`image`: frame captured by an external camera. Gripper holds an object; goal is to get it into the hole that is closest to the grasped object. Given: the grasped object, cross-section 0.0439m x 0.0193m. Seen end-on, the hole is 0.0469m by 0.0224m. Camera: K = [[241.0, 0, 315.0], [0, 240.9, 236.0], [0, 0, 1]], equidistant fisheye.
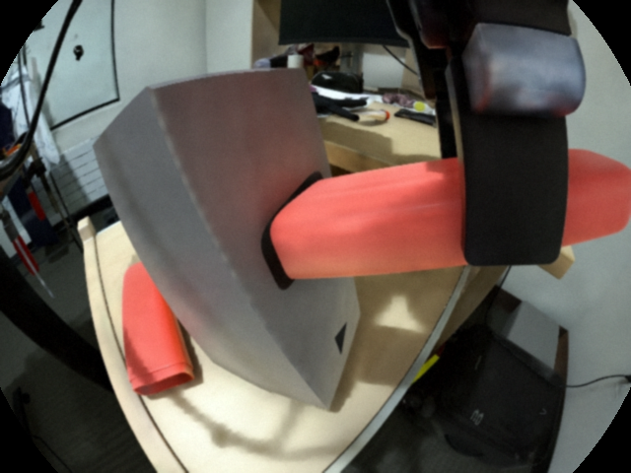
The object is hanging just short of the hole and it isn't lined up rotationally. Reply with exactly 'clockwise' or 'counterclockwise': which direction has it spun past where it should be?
clockwise

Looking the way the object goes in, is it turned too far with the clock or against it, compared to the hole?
With it

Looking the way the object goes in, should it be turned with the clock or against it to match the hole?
Against it

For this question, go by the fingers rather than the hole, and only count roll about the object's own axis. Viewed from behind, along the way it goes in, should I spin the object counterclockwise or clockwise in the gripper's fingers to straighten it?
clockwise

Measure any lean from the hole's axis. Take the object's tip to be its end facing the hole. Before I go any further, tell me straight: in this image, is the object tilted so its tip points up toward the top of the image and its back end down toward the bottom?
No
